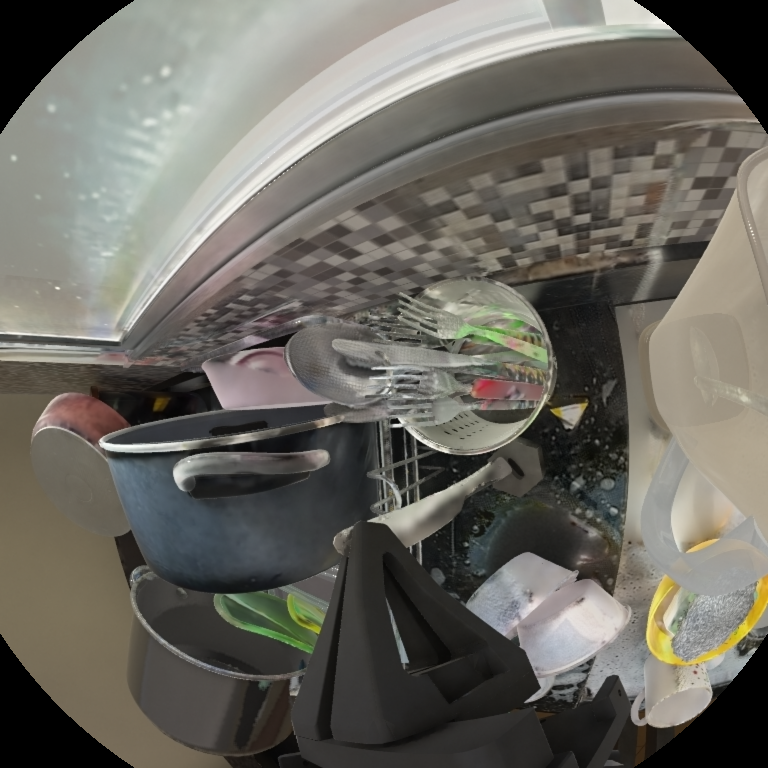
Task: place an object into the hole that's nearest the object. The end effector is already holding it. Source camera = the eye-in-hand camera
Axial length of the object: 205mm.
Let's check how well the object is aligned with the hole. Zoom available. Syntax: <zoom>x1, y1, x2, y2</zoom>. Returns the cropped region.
<zoom>450, 400, 550, 500</zoom>
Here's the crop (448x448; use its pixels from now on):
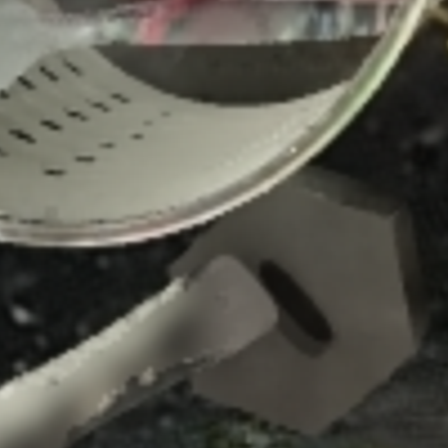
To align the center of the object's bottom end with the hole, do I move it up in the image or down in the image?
Down
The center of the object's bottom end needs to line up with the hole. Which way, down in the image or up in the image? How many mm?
Down, 7.2 mm
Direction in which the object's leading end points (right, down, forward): [0.60, 0.06, 0.80]
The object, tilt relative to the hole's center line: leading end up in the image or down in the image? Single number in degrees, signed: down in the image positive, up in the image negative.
2
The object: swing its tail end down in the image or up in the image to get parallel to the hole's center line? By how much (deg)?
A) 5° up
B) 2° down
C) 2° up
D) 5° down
B
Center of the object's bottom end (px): (255, 285)
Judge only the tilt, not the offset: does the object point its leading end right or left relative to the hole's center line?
Right
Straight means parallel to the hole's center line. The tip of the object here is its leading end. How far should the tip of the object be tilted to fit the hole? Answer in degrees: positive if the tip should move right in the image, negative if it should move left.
-3°
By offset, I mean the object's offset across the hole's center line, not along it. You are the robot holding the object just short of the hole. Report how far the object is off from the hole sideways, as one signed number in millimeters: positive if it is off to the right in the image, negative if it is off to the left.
-5.8 mm
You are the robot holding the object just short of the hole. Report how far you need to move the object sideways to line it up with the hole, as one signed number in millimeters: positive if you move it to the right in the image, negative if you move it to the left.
+5.8 mm
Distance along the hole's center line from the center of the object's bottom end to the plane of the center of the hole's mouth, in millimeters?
Hard to tell from this far: roughly 0 to 29 mm. A closer look would settle it.
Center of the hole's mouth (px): (290, 309)
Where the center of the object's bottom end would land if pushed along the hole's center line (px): (265, 274)
